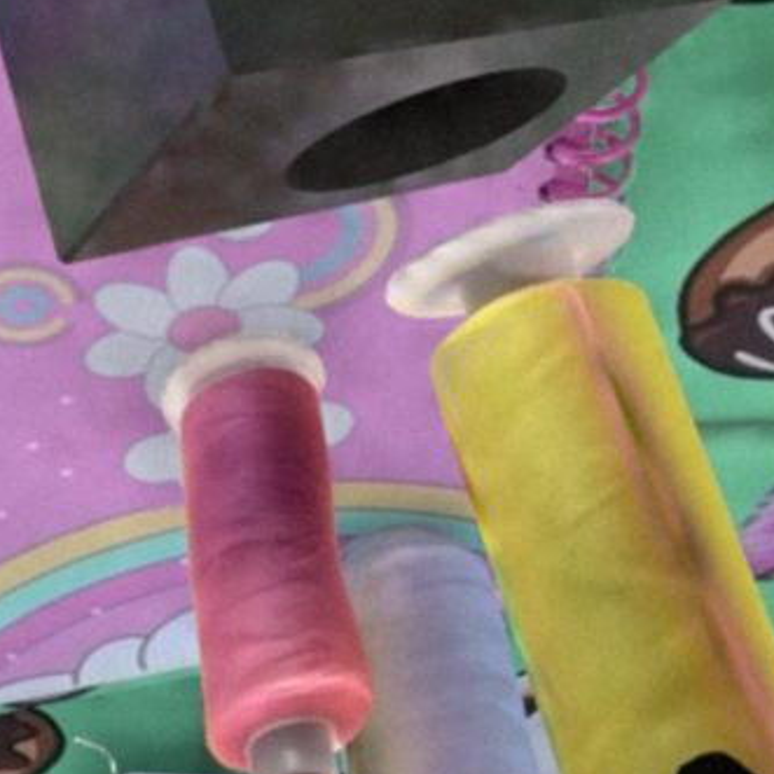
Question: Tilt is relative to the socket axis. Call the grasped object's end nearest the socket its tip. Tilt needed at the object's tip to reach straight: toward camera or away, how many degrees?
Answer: Toward, 7°
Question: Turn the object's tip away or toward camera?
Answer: toward
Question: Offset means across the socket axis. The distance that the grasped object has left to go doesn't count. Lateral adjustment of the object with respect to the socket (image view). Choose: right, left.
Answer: Left
